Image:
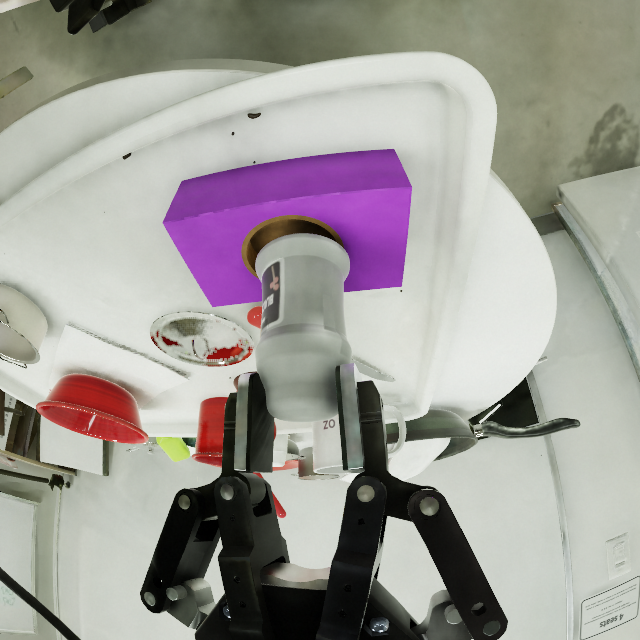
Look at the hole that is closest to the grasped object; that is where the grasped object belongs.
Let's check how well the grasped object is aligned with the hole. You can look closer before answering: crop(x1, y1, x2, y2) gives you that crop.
crop(90, 110, 400, 420)
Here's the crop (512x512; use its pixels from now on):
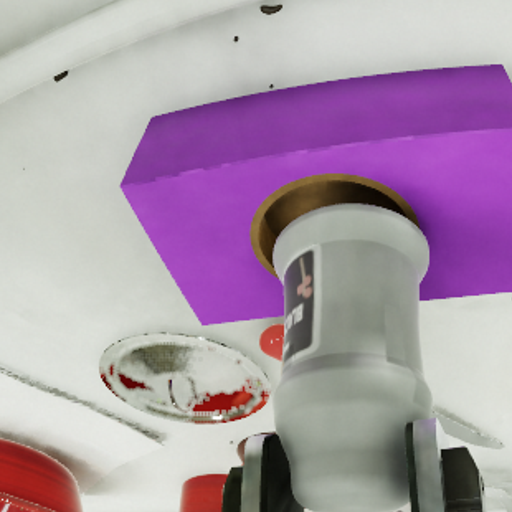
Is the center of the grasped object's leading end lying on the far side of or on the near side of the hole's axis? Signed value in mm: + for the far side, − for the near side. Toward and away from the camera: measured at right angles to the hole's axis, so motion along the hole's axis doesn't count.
-0.6
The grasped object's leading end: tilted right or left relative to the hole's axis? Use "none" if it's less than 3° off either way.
none
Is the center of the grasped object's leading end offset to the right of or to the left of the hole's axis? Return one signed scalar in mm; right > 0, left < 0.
4.7
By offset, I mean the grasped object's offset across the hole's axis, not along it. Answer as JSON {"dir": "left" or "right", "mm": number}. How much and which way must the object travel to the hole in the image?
{"dir": "left", "mm": 4.7}
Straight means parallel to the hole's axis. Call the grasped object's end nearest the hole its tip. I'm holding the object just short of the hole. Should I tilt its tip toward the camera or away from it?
Away from the camera.
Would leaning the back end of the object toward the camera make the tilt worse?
No
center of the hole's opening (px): (334, 240)
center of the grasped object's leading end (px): (351, 255)
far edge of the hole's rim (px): (335, 289)
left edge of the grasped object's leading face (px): (274, 255)
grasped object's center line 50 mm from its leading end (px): (352, 421)
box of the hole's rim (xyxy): [258, 181, 411, 289]
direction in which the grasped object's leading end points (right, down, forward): [-0.03, -0.88, 0.48]
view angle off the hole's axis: 45°
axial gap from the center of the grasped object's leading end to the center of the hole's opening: 6.6 mm
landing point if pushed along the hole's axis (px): (351, 238)
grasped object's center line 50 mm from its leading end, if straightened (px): (354, 413)
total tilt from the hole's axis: 5°
